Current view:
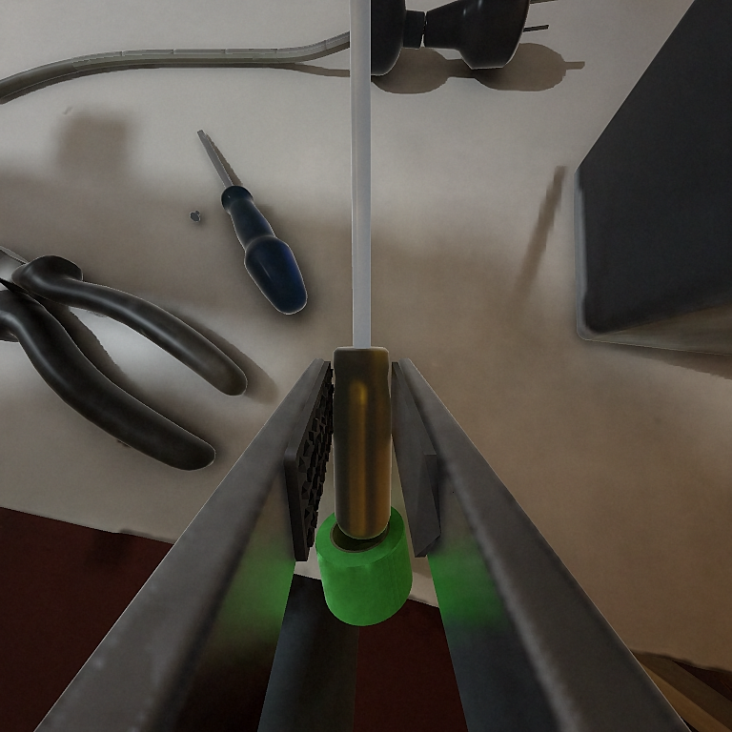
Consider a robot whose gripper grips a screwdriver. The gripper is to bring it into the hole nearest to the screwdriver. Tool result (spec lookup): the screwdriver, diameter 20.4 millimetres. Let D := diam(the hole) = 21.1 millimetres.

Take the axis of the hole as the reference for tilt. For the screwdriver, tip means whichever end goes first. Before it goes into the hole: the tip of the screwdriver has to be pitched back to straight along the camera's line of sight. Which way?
Toward the lens

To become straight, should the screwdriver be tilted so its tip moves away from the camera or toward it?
It should be tilted so its tip moves toward the camera.

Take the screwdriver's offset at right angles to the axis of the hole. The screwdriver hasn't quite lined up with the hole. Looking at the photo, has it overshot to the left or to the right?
It has overshot to the right.

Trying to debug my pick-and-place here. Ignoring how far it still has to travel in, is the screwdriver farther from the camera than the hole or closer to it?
Closer

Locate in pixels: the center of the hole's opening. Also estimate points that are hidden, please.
(359, 528)

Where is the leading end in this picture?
(362, 523)

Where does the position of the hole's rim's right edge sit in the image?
(386, 521)

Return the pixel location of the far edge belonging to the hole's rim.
(356, 511)

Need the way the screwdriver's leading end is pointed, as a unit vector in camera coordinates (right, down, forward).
[0.01, 0.99, 0.16]

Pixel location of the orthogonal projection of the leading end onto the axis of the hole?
(358, 520)

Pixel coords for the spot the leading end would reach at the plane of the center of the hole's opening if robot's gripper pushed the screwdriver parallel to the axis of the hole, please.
(364, 531)
